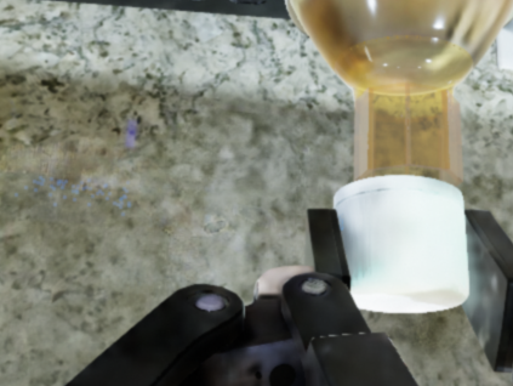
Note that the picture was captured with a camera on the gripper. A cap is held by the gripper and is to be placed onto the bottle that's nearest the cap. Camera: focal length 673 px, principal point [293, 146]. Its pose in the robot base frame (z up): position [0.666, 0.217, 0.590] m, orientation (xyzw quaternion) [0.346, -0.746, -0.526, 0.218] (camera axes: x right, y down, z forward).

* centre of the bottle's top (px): [407, 182]
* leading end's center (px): [397, 199]
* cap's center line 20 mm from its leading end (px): [398, 279]
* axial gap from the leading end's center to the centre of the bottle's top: 4.6 mm
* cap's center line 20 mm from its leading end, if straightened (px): [398, 281]
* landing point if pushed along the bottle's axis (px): [396, 182]
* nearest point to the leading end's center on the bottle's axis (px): [408, 200]
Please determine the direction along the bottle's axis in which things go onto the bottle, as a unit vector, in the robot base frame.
[0.00, 0.00, -1.00]
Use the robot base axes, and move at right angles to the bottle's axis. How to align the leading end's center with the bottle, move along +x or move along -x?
-x
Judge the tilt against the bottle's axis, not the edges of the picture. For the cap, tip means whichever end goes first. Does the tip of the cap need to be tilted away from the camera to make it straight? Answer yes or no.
no
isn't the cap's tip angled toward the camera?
no
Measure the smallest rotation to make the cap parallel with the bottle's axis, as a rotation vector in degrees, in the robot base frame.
[-3, -5, 0]
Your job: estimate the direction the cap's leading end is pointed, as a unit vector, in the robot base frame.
[-0.09, 0.05, -0.99]
